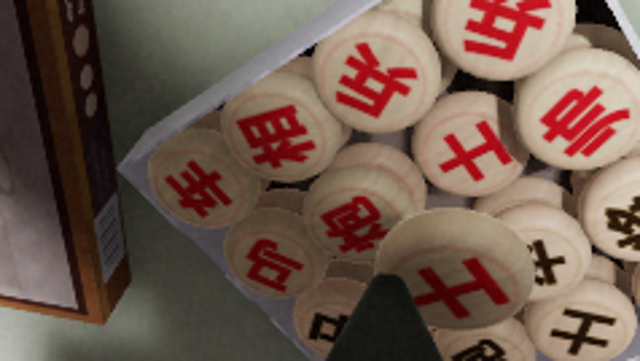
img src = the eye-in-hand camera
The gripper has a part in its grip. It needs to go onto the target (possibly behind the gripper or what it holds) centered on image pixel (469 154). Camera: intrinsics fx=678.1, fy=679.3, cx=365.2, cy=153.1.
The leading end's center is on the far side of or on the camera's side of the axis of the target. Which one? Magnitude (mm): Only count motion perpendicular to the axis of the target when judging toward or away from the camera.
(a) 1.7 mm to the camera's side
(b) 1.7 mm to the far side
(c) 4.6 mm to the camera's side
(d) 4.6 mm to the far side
c

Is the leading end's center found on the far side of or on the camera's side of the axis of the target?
Camera's side

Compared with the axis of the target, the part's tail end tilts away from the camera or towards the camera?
Away

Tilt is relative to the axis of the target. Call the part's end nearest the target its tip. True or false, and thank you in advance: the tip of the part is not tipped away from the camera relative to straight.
True
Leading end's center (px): (454, 253)
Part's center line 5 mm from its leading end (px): (453, 276)
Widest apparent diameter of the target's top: 113 px
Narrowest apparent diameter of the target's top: 92 px
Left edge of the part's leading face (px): (382, 248)
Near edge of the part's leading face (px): (456, 202)
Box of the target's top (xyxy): [414, 106, 527, 199]
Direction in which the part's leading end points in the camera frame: [0.14, -0.66, 0.74]
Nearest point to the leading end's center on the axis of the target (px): (465, 274)
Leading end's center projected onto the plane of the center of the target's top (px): (461, 137)
